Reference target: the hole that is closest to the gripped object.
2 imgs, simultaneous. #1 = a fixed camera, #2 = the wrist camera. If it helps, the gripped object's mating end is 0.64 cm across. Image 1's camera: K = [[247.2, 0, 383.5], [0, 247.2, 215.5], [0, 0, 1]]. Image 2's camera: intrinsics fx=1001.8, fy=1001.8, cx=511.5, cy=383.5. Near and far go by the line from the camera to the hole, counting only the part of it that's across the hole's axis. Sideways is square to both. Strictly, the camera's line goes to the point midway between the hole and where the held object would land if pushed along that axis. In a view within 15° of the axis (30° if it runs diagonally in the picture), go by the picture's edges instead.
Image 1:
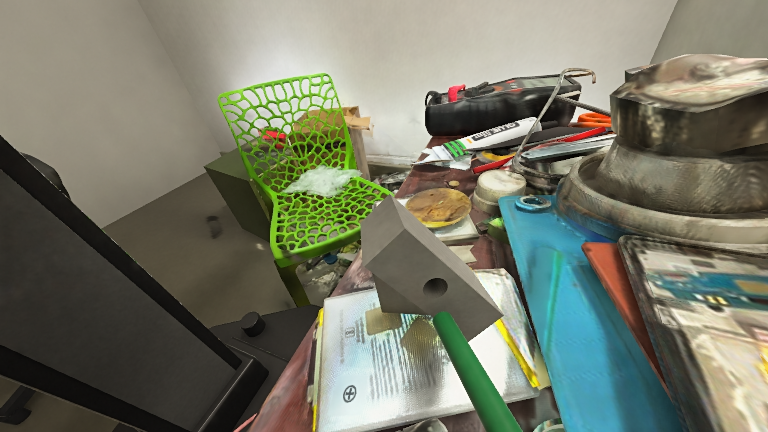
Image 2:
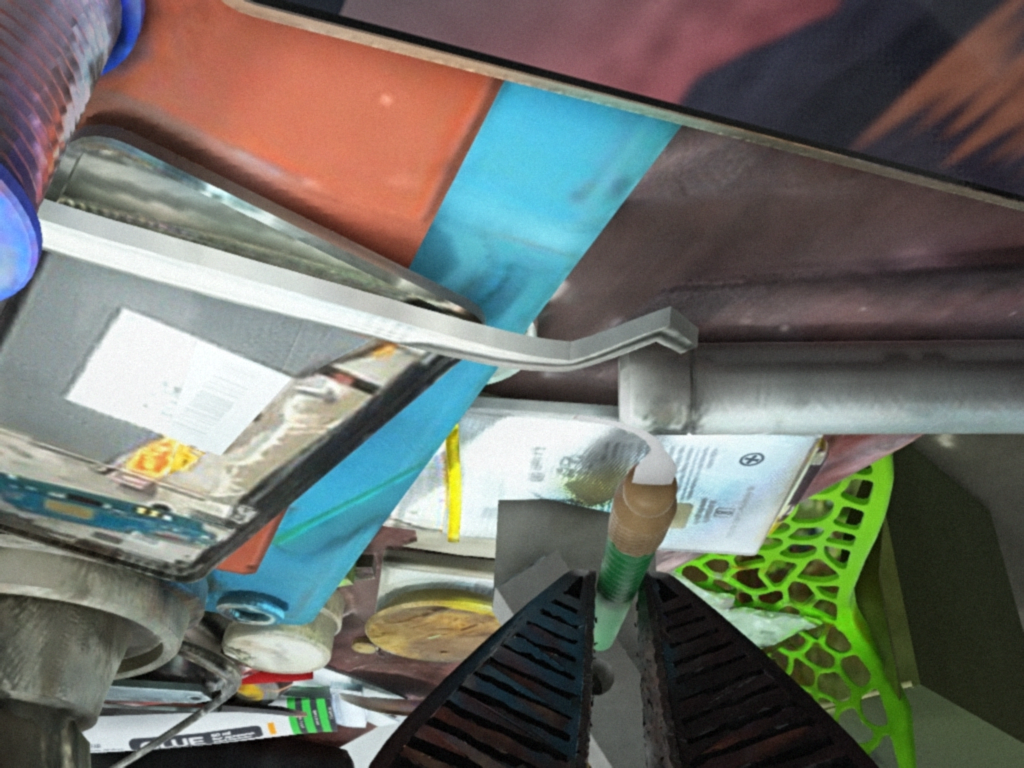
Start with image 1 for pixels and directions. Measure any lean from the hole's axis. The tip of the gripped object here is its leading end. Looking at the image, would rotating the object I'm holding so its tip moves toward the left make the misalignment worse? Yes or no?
Yes

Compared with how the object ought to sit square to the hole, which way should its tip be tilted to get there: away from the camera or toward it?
Toward it

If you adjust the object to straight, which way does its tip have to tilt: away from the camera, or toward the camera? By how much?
Toward the camera, 2.1 degrees

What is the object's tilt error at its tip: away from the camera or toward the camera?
The tip is off by 2.1° away from the camera.

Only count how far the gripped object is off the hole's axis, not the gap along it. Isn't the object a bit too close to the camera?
No

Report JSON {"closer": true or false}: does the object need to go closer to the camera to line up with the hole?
{"closer": true}

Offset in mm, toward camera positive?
-7.7 mm
